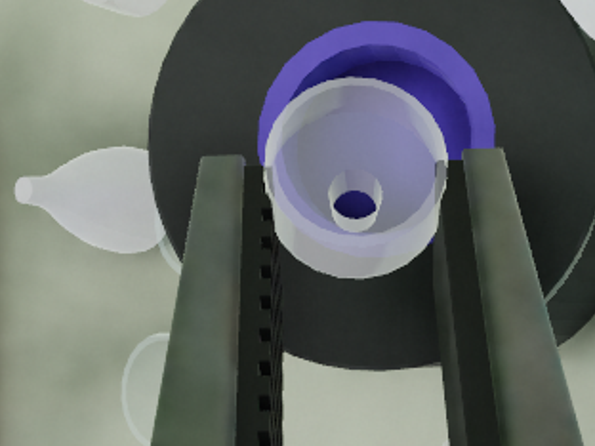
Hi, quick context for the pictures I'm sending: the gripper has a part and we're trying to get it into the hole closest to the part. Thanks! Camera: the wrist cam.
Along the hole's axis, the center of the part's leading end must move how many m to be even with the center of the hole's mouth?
Hard to tell when looking along the axis: roughly 0.008 to 0.027 m. A look from the side would settle it.
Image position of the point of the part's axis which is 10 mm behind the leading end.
[356, 182]
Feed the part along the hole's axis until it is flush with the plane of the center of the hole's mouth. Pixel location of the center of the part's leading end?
[373, 222]
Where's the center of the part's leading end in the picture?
[354, 211]
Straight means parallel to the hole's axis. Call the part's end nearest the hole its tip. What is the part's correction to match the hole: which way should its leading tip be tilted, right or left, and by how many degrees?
Right, 9 degrees
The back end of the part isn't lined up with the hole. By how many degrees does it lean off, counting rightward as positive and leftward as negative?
+9°
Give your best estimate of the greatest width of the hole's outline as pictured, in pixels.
192
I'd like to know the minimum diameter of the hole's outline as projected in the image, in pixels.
188
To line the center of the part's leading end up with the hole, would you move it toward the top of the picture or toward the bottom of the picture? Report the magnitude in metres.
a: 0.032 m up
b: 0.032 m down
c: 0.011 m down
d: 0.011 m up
d
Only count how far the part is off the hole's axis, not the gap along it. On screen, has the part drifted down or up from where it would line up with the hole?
Down
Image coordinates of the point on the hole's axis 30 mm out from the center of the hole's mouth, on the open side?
[335, 97]
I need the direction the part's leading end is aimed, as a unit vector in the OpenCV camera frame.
[-0.13, 0.29, 0.95]
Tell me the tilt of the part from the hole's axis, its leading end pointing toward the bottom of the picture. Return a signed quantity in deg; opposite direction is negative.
+13
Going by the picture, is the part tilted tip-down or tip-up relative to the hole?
tip-down
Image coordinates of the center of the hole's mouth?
[376, 138]
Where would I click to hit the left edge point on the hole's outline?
[280, 139]
